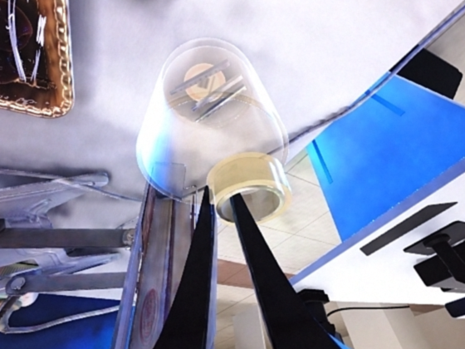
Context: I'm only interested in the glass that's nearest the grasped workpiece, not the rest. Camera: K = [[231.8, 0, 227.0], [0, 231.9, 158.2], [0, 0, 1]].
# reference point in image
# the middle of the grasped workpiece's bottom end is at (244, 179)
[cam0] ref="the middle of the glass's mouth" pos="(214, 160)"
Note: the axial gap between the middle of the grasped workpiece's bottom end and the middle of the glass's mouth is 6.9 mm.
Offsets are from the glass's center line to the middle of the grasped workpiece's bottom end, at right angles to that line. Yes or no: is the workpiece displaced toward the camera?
No

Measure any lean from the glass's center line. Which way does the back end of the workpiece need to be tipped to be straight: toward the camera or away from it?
The back end needs to be tipped toward the camera.

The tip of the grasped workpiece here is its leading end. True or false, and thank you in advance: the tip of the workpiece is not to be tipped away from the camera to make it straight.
False
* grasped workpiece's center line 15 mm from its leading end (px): (249, 202)
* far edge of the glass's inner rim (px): (223, 202)
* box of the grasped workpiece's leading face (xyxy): [206, 151, 282, 200]
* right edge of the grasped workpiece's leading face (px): (282, 173)
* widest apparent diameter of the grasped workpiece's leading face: 77 px
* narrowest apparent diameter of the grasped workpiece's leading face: 48 px
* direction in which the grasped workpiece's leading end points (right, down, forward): [-0.12, -0.72, 0.69]
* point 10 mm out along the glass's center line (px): (215, 174)
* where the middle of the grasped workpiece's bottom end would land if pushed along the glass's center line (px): (242, 170)
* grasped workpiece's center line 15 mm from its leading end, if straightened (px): (249, 201)
